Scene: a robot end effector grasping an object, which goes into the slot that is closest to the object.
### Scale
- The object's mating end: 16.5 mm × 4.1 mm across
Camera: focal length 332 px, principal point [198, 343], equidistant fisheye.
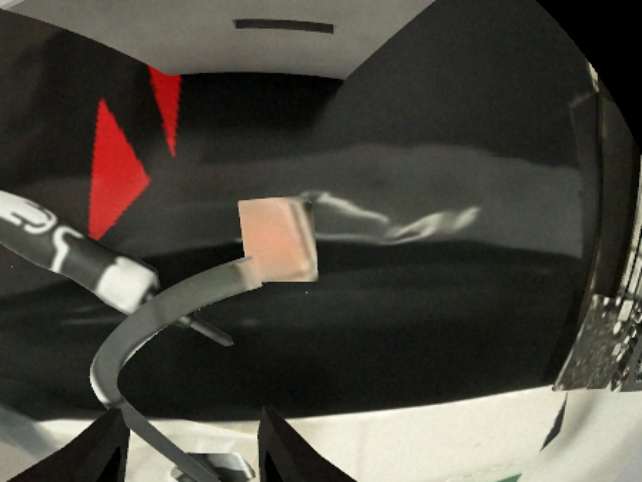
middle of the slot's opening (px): [284, 24]
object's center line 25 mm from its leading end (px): [270, 300]
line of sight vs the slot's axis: 69 deg
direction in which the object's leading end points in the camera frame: [-0.02, -0.75, -0.67]
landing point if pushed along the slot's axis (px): [283, 31]

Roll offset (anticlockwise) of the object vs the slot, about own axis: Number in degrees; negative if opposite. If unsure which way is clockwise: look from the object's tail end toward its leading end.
-12

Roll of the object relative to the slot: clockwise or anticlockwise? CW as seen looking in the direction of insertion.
clockwise

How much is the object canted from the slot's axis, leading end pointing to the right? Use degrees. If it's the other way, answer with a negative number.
+2

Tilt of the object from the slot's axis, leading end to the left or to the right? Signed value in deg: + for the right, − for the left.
+2

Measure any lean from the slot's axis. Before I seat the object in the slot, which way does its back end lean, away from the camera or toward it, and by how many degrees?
Away from the camera, by 7 degrees.

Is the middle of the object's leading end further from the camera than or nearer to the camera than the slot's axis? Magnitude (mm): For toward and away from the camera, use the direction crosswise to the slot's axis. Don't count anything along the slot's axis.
4.2 mm further

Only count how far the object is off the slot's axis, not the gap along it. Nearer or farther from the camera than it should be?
farther
